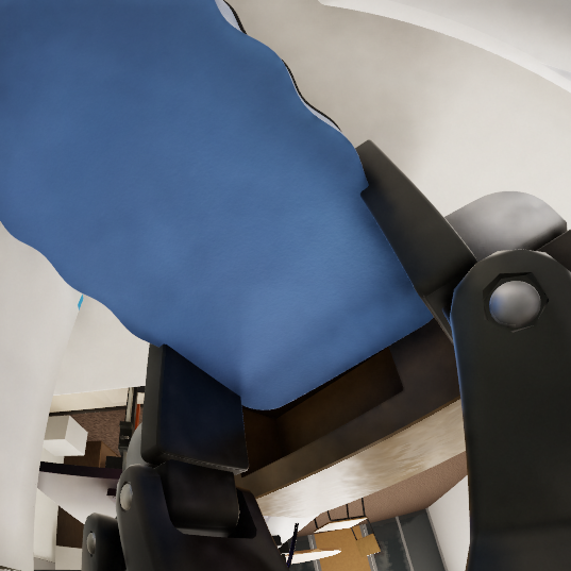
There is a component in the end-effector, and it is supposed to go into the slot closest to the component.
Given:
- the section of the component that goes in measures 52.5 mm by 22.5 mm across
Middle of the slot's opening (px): (300, 399)
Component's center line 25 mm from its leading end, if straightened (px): (264, 282)
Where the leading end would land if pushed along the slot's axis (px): (353, 341)
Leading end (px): (344, 335)
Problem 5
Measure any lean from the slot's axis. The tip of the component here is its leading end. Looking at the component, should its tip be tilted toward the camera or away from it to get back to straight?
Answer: away
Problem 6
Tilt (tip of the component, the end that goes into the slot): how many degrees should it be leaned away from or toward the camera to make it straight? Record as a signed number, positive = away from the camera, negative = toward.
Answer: 4°
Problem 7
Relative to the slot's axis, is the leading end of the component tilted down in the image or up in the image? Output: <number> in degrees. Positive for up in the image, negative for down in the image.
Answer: -9
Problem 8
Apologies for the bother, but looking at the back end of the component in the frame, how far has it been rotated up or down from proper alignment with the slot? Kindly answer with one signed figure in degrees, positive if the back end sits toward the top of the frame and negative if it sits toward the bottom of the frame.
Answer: +9°
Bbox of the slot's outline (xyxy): [234, 304, 406, 478]
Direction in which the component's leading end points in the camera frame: [0.58, 0.55, 0.60]
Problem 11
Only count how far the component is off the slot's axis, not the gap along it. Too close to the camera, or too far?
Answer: Too close.
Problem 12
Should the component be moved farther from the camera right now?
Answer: Yes
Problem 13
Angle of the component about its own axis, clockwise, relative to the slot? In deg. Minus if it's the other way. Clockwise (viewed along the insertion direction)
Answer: 0
